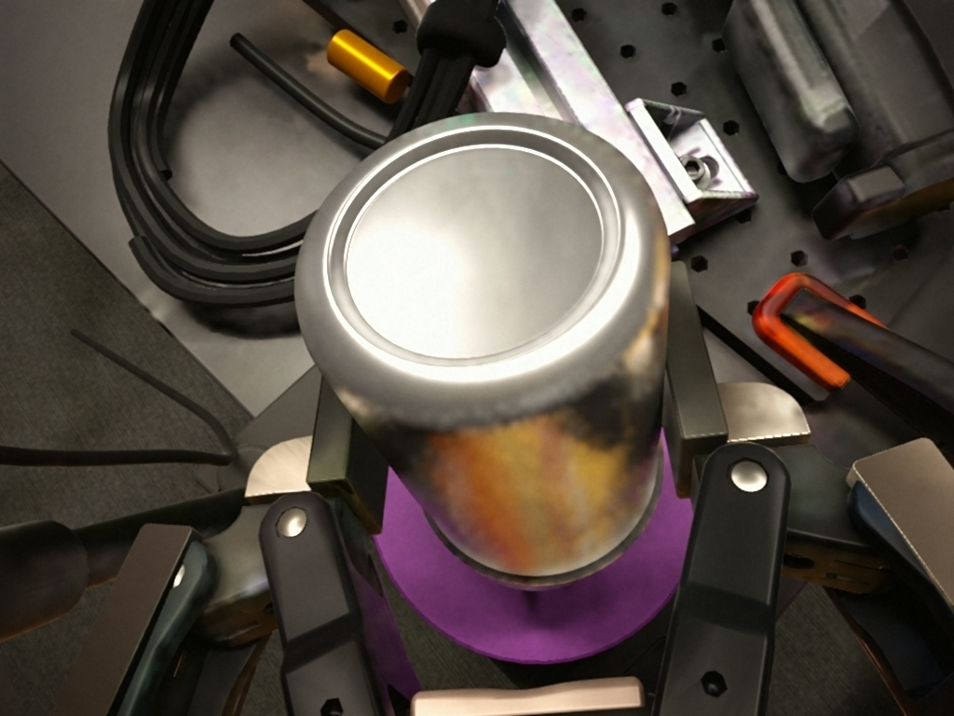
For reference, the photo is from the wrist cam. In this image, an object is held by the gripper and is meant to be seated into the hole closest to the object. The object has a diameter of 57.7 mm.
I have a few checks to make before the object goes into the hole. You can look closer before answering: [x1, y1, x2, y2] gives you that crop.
[270, 186, 800, 716]
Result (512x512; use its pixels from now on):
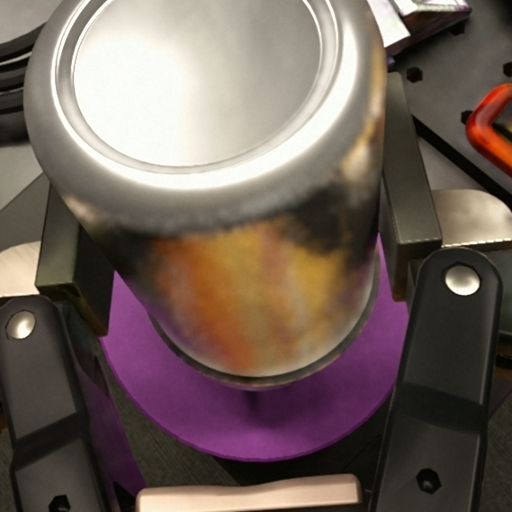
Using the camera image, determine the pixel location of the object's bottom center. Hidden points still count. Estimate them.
(257,263)
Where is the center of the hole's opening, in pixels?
(255,288)
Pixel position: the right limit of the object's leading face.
(379,256)
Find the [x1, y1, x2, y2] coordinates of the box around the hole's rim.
[157, 191, 354, 390]
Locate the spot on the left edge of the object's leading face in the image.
(141,269)
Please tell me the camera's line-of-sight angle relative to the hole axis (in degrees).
3°
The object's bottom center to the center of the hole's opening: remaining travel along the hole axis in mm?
Unclear when looking along the axis: probably 37 to 59 mm. A side view would settle it.
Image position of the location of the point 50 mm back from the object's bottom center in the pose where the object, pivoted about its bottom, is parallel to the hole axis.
(268,239)
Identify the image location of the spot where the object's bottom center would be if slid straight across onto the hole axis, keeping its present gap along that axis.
(261,279)
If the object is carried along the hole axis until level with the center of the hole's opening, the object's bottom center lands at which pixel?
(252,274)
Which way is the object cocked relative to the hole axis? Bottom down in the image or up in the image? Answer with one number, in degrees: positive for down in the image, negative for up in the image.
16
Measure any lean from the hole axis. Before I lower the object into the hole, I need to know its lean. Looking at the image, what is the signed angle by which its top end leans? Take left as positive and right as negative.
8°
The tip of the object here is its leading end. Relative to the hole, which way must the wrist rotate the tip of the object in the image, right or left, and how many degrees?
Left, 8 degrees
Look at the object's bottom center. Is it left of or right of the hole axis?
Left
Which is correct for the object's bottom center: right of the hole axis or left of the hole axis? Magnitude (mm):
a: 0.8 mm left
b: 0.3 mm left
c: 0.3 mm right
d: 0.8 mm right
a
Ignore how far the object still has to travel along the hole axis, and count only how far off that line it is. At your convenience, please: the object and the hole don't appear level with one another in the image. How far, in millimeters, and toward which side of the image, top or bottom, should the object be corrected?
Toward the bottom, 3.9 mm
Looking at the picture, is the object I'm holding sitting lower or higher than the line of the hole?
higher
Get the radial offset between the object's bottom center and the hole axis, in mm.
4.0 mm
